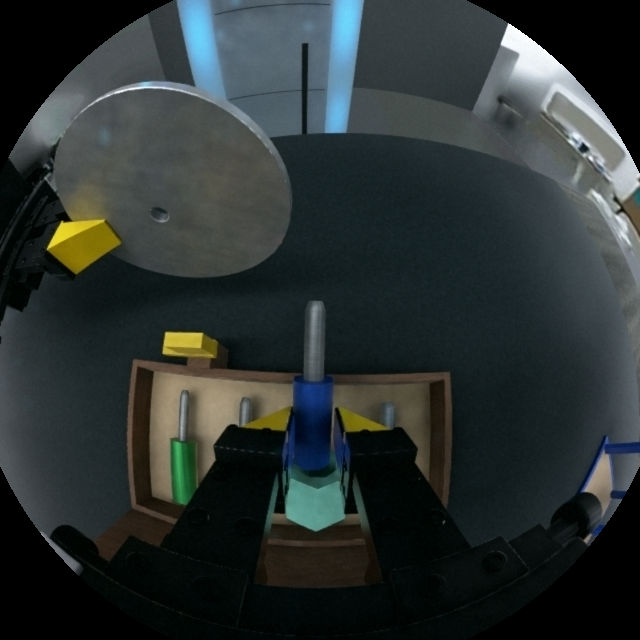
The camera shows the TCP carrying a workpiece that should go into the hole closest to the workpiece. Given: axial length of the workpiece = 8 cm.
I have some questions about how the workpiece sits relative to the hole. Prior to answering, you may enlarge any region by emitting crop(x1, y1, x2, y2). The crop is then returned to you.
crop(200, 350, 410, 560)
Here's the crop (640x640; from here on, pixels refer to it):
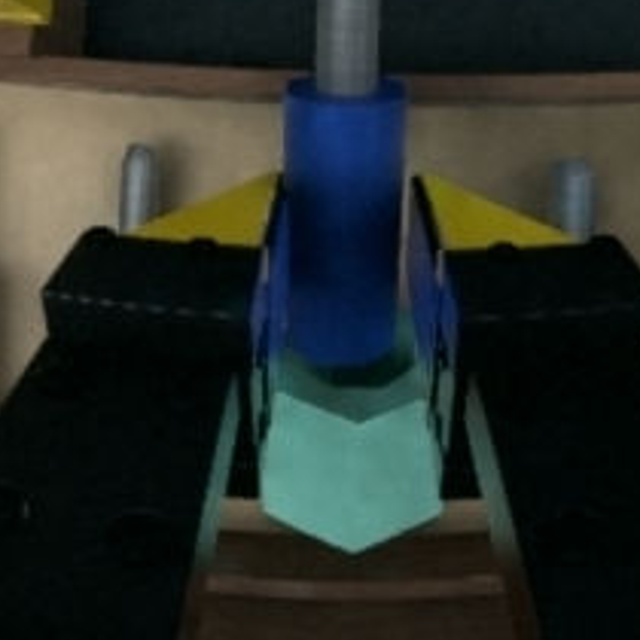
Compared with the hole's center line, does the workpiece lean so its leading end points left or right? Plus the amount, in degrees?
0°
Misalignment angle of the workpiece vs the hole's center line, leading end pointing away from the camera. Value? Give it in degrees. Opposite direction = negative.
-3
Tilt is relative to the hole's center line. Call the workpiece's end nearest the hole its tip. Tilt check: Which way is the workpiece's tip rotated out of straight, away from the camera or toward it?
The tip is rotated 3° toward the camera.
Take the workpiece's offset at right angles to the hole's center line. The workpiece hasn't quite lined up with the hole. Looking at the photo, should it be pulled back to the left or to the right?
It should be pulled back to the right.
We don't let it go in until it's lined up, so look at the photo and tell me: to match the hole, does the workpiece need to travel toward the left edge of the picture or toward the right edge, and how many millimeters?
Toward the right edge, 2.8 mm
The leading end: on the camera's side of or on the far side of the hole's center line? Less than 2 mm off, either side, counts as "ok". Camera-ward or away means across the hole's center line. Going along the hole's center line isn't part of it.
ok
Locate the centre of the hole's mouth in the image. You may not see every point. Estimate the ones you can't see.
[356, 351]
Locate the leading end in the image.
[340, 335]
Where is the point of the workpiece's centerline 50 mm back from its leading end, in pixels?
[346, 54]
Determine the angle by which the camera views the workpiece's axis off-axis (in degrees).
55°
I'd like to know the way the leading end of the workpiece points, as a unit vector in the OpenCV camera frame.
[-0.03, 1.00, 0.04]
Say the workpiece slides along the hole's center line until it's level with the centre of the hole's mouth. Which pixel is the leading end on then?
[339, 348]
